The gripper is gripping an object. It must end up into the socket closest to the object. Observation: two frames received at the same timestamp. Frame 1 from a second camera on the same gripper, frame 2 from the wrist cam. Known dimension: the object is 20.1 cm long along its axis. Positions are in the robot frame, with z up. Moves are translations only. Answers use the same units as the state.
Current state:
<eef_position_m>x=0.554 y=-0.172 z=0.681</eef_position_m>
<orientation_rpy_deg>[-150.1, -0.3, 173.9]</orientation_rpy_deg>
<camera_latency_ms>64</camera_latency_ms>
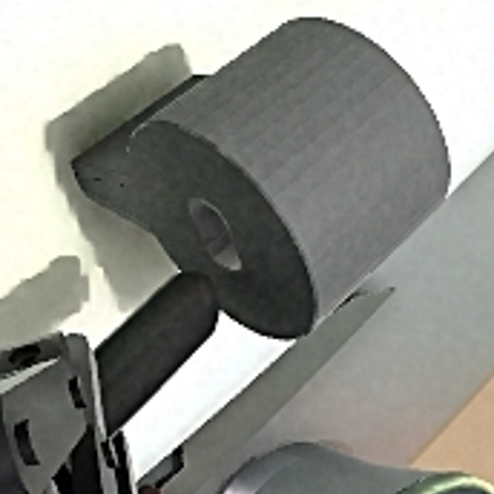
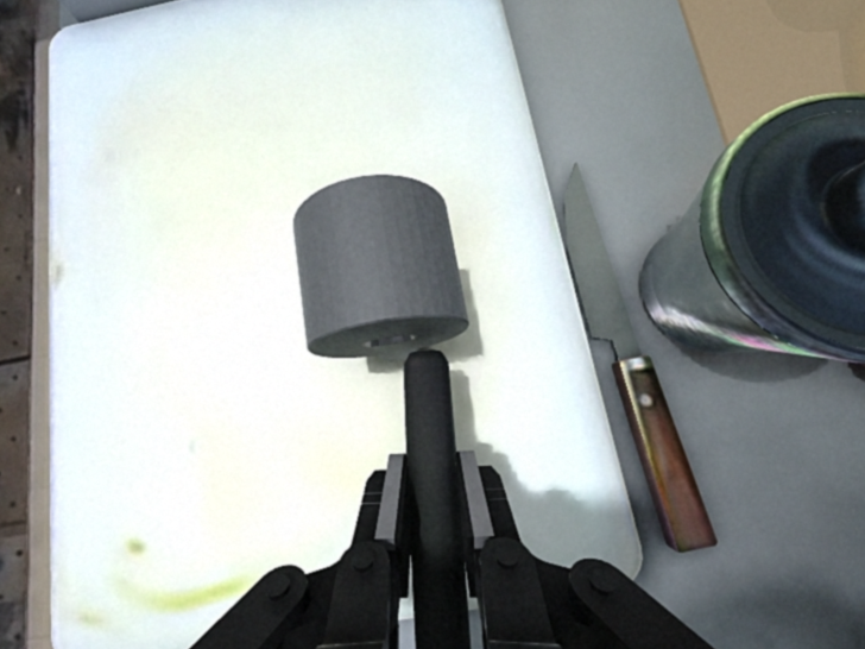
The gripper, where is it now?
x=0.554 y=-0.172 z=0.681
